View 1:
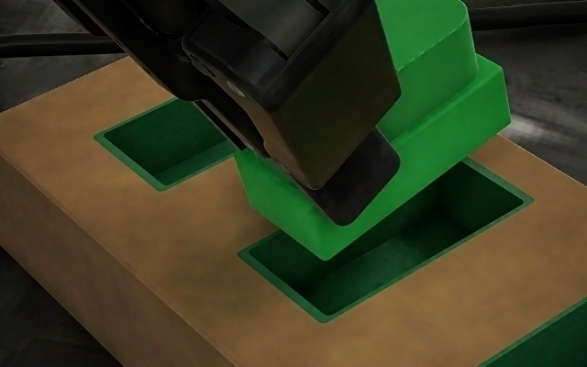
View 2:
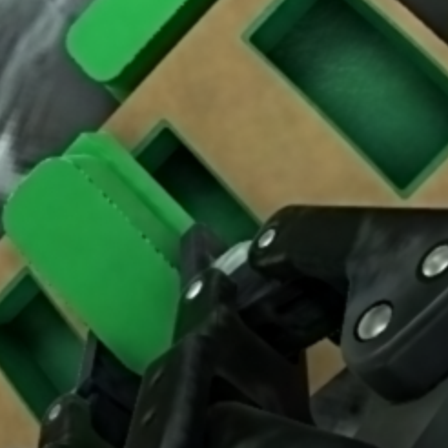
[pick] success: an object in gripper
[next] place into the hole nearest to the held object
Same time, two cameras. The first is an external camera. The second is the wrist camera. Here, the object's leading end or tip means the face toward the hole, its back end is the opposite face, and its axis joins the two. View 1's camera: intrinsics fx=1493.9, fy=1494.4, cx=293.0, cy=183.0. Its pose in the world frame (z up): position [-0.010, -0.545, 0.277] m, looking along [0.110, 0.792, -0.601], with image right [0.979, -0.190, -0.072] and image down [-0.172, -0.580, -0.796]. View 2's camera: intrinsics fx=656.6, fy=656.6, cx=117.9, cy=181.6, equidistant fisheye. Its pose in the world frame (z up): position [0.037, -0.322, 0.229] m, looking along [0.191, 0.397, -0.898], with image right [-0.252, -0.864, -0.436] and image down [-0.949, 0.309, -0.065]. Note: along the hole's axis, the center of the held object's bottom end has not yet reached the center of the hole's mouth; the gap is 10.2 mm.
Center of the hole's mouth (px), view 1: (387, 226)
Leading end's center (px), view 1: (381, 163)
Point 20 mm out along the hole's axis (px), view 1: (384, 162)
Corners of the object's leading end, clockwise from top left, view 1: (248, 205), (431, 74), (513, 121), (325, 263)
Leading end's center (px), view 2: (144, 244)
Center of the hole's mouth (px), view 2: (197, 237)
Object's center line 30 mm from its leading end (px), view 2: (109, 264)
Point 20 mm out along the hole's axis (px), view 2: (173, 238)
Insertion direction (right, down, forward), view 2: [0.44, 0.07, 0.90]
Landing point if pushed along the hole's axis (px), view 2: (158, 243)
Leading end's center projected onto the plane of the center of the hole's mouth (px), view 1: (382, 195)
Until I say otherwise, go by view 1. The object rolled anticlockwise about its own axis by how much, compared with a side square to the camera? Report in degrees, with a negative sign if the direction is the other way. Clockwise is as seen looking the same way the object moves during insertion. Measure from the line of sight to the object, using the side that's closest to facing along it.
31.3
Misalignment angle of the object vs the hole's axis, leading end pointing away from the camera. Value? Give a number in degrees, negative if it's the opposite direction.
5.9
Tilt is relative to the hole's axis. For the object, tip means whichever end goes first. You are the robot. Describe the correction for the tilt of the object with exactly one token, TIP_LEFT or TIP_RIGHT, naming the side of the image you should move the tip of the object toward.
TIP_LEFT
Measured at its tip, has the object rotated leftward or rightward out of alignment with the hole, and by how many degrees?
Rightward, 8.7°
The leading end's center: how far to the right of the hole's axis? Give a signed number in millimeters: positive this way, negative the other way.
-0.8
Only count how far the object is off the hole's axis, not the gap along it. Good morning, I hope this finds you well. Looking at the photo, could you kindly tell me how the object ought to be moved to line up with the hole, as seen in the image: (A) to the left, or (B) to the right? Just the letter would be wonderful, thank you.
B
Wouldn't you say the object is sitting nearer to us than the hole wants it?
No
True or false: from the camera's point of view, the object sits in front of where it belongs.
False
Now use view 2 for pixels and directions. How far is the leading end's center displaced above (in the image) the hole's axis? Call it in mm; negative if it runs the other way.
-1.1
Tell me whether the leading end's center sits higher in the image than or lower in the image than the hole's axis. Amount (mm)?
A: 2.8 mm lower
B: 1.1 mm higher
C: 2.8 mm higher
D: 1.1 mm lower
D
